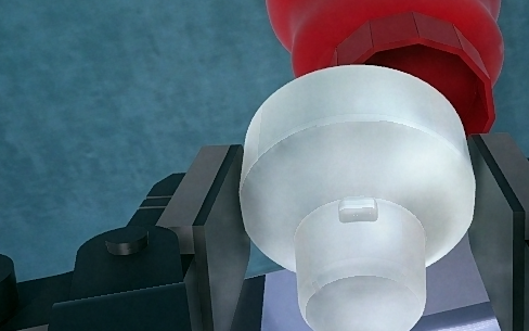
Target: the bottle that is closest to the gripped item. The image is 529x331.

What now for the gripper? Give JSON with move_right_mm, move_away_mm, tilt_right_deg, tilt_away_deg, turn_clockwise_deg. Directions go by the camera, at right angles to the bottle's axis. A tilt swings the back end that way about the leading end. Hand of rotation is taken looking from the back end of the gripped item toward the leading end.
{"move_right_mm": 11.9, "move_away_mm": 3.1, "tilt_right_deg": 2, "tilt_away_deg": -9, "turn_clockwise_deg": 0}
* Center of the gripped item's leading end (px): x=355, y=151
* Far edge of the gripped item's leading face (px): x=369, y=225
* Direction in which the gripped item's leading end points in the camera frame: [-0.02, -0.60, 0.80]
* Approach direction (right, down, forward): [-0.03, -0.46, 0.89]
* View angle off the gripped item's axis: 43°
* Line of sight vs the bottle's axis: 31°
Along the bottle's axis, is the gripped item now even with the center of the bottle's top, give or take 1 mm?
No
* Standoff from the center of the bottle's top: 15.1 mm
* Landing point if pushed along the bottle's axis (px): x=351, y=111
